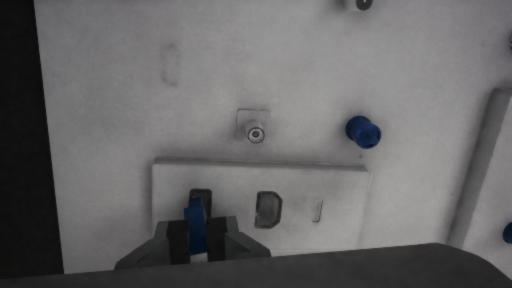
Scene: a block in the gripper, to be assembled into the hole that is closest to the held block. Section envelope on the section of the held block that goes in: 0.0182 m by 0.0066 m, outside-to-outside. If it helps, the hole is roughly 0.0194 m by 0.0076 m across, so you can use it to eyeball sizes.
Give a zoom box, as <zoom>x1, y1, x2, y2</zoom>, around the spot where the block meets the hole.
<zoom>150, 170, 250, 270</zoom>
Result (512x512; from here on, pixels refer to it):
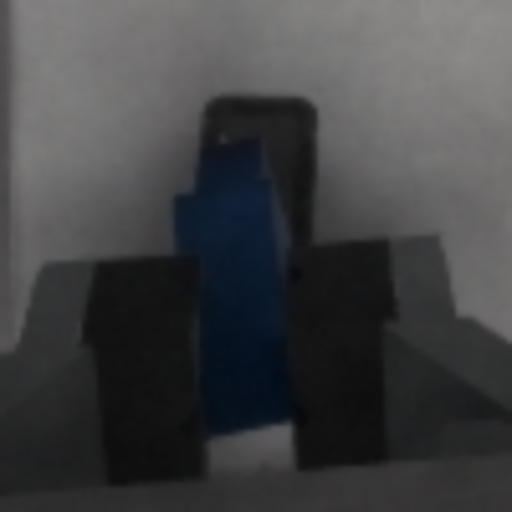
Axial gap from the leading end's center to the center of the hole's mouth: 2 mm

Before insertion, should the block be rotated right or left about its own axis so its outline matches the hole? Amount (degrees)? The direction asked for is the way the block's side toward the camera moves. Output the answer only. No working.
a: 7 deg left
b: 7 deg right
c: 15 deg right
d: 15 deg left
c

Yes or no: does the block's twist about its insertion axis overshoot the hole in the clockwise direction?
No
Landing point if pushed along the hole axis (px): [251, 201]
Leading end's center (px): [250, 212]
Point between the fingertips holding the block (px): [251, 306]

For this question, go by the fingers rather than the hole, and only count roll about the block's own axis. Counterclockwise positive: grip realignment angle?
-10°

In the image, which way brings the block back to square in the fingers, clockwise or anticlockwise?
clockwise
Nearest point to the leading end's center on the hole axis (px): [255, 210]

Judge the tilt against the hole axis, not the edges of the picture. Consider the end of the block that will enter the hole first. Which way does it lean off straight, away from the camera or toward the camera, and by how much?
Toward the camera, 5°

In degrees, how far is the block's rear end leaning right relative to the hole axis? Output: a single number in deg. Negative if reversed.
2

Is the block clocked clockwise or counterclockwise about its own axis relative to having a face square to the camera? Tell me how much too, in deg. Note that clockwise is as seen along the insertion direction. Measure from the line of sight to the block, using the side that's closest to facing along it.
Counterclockwise, 15 deg
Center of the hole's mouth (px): [256, 199]
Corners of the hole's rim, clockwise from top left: [221, 115], [296, 116], [290, 280], [218, 279]
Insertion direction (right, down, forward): [-0.11, -0.33, 0.94]
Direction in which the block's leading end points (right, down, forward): [-0.13, -0.42, 0.90]
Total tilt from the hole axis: 6 deg
